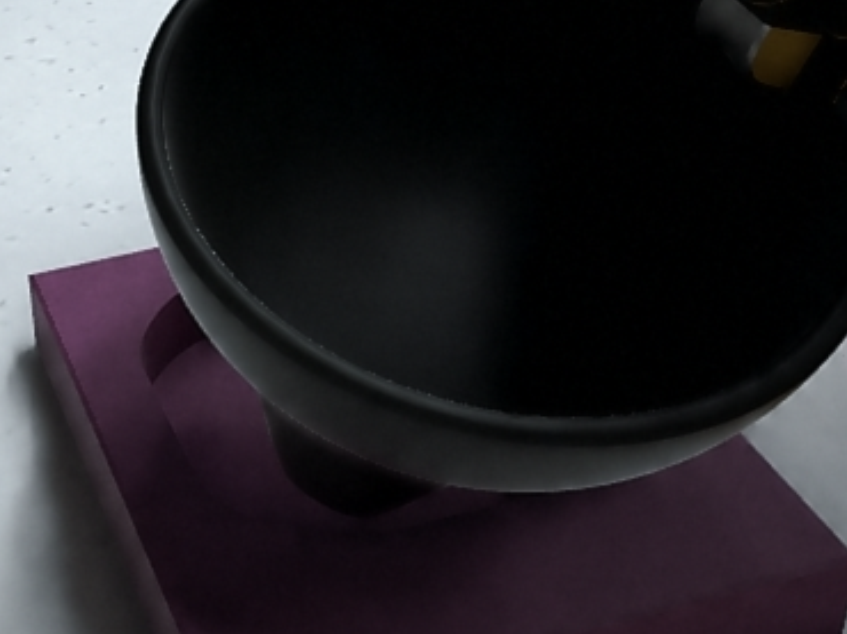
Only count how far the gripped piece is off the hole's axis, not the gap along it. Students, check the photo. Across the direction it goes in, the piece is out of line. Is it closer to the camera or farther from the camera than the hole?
Closer

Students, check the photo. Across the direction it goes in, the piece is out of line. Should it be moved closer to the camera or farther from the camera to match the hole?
Farther

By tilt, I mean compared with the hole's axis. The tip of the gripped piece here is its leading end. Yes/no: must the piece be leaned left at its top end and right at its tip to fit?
yes

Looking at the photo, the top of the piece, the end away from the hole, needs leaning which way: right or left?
left

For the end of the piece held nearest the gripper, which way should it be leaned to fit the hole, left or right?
left

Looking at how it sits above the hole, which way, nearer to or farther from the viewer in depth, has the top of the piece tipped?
Toward the viewer

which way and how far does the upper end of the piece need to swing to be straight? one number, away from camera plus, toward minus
+15°

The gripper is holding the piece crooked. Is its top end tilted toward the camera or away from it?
toward

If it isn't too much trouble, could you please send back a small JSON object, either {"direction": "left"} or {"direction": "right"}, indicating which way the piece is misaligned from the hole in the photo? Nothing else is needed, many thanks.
{"direction": "right"}
